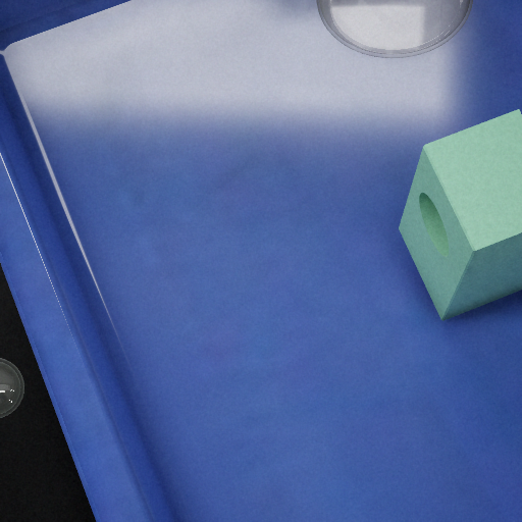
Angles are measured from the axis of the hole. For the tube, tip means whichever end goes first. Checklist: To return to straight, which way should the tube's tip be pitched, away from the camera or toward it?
The tip should be pitched 11° away from the camera.
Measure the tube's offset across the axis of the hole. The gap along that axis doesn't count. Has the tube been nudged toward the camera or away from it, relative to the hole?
Toward it
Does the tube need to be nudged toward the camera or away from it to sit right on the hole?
Away from it
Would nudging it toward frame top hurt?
Yes
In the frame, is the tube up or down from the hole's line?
It's up from the line in the frame.
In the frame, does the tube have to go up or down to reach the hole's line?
It has to go down in the frame.
